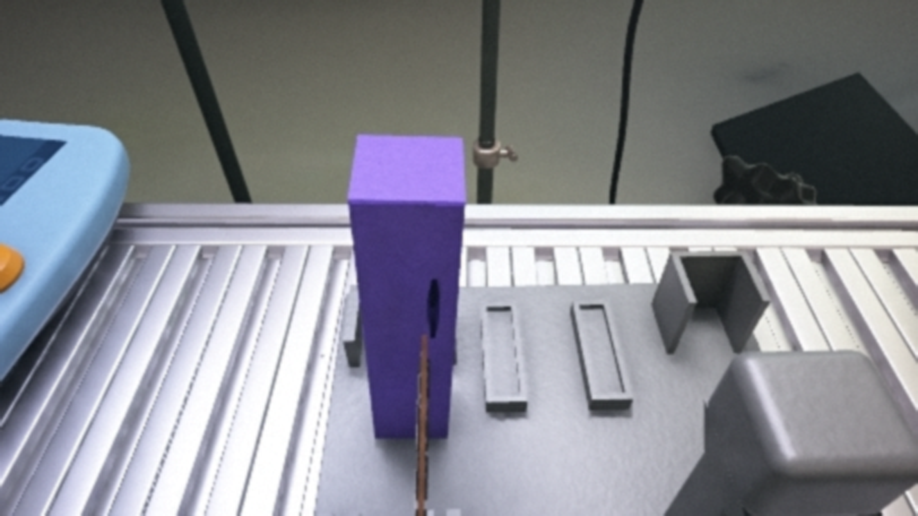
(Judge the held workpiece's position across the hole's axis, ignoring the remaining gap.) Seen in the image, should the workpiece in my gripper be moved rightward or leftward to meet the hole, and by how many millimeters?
Rightward, 3 mm
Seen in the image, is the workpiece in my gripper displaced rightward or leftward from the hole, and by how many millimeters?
Leftward, 3 mm
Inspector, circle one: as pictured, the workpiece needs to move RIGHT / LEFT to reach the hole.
Right
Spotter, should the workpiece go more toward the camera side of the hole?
No
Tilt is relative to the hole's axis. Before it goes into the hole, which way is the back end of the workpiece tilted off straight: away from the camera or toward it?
The back end is tilted 21° away from the camera.
